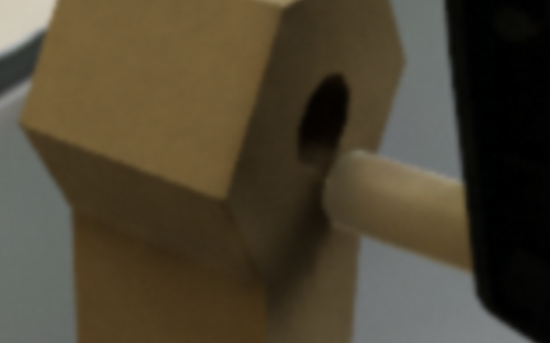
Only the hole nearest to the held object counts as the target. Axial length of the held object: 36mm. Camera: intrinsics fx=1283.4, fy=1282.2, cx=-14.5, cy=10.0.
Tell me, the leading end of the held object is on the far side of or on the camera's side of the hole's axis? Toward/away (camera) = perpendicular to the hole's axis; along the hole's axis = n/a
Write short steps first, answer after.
Leading end at (338, 185), hole at (324, 123)
Gap along the axis ≈ 0.5 mm
Pushed straight in, it lands at (333, 183)
Its miss has a component of 27.1 px away from the camera
Scale that way ≈ 4.49 px/mm
Offset = 27.1 / 4.49 = 6.0 mm
Answer: Far side
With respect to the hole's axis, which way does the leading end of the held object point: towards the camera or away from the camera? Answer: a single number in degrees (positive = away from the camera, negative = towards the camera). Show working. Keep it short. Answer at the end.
Leading end at (338, 185)
10 mm back along its center line: (441, 219)
If it were straight, that would be at (441, 220)
The difference has a component of 0.6 px towards the camera
At about 3.8 px/mm, that's 0.6 / 3.8 = 0.2 mm
Its tail end leans asin(0.2 / 10) = 1° that way, so its leading end points away from the camera
Answer: +1
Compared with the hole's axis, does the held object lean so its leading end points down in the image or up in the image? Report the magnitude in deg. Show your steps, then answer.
Leading end at (338, 185)
10 mm back along its center line: (441, 219)
If it were straight, that would be at (441, 220)
The difference has a component of 1.0 px up in the image
At about 11.33 px/mm, that's 1.0 / 11.33 = 0.1 mm
Its tail end leans asin(0.1 / 10) = 1° that way, so its leading end points down in the image
Answer: 1° down
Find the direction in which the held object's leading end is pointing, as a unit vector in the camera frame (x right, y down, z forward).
[-0.73, -0.21, 0.65]
